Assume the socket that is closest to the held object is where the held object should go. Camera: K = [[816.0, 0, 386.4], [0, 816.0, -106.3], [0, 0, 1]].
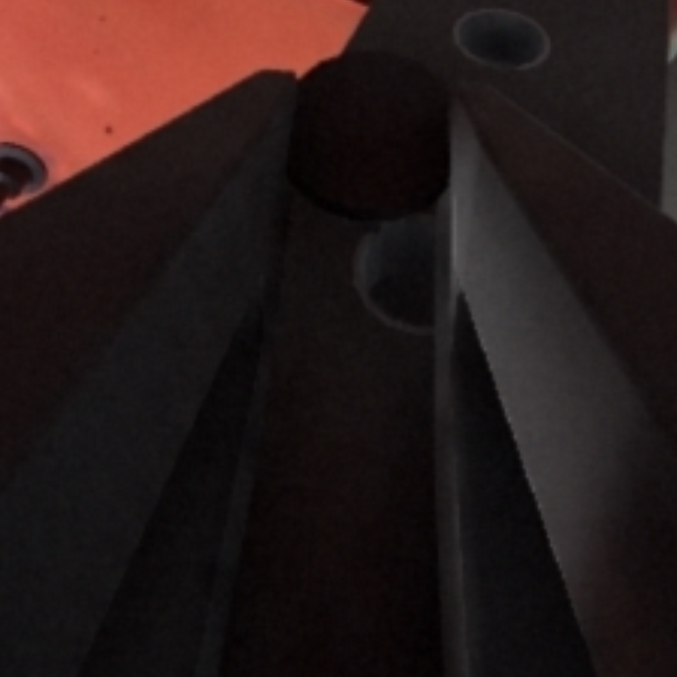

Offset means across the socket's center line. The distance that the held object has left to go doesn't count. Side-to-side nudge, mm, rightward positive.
5.6 mm
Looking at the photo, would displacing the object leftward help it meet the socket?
No
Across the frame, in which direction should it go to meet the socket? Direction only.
right
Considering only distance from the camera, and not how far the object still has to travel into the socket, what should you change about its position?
Move it farther from the camera
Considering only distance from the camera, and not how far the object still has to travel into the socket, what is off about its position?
It is too close to the camera
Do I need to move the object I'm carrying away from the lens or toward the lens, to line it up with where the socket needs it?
I need to move it away from the lens.
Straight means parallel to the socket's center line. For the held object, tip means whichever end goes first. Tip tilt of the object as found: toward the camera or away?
As found, the tip is tilted 12° away from the camera.
